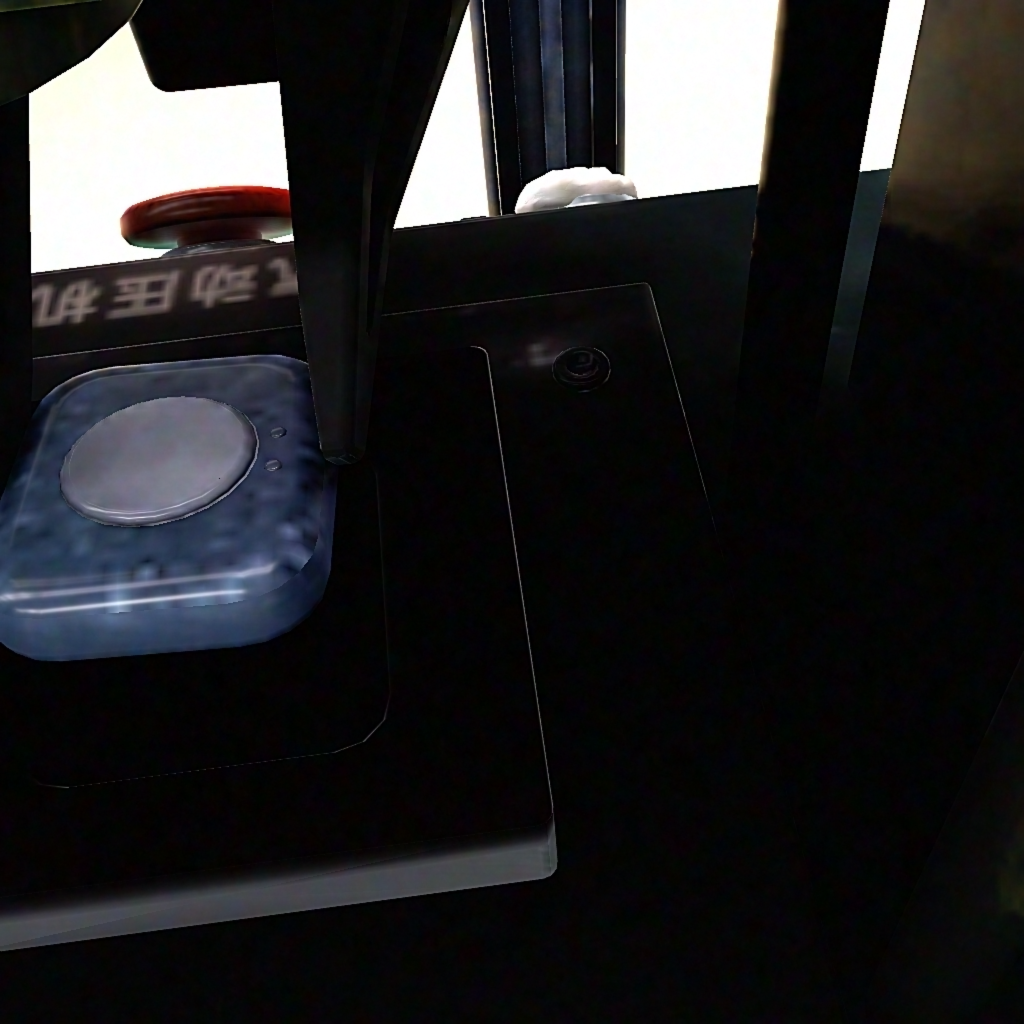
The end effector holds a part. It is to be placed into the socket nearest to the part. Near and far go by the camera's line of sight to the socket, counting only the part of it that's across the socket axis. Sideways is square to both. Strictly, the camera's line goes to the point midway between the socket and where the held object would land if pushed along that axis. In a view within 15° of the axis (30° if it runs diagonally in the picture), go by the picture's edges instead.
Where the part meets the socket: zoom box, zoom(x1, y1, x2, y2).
zoom(0, 180, 630, 810)
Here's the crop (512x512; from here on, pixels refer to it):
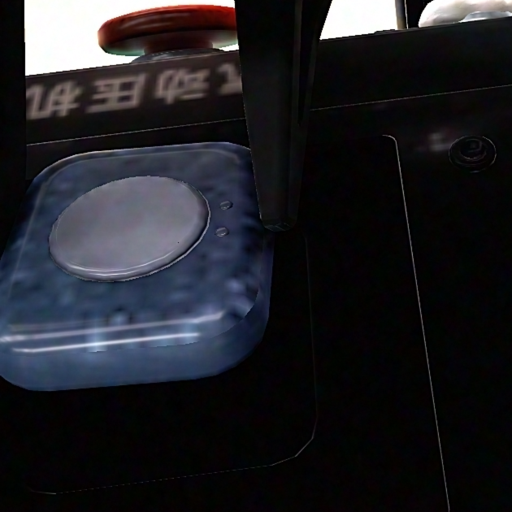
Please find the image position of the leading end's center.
[146, 278]
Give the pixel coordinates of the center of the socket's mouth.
[165, 331]
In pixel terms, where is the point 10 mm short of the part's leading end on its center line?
[130, 227]
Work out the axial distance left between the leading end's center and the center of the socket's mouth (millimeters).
11
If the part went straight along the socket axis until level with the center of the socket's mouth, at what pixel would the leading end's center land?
[164, 319]
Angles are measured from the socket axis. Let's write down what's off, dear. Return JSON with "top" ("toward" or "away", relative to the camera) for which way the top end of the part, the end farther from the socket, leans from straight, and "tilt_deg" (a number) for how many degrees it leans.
{"top": "away", "tilt_deg": 8}
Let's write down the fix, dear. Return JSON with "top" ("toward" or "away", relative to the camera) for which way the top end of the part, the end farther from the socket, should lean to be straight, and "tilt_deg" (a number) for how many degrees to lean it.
{"top": "toward", "tilt_deg": 8}
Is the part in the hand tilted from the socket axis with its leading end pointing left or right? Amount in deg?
4° left
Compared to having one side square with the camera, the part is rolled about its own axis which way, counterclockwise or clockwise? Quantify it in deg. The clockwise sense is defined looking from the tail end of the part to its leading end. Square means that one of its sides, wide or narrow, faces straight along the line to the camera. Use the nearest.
20° clockwise
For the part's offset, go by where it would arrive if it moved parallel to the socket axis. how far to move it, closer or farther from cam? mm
closer, 2 mm
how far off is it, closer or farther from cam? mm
farther, 2 mm
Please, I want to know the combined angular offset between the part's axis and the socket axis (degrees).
9
